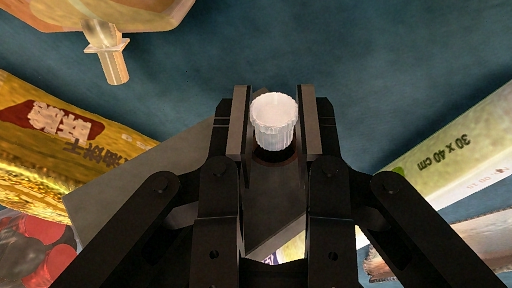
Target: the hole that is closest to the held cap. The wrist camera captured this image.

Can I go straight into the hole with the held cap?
Not yet. Shift the held cap 4.9 mm away from the viewer. Then guide it straight in.

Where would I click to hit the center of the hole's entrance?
[273, 144]

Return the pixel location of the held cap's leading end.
[274, 137]

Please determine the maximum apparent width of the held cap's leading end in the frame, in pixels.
37

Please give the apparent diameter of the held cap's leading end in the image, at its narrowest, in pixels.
29

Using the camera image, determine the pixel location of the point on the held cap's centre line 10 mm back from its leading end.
[273, 121]

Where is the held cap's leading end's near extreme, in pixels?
[274, 152]

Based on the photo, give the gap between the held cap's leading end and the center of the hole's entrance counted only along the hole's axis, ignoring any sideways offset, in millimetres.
11.3

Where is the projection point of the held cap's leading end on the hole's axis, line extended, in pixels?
[273, 128]

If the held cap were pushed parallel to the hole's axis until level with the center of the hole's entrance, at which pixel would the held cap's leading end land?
[274, 152]
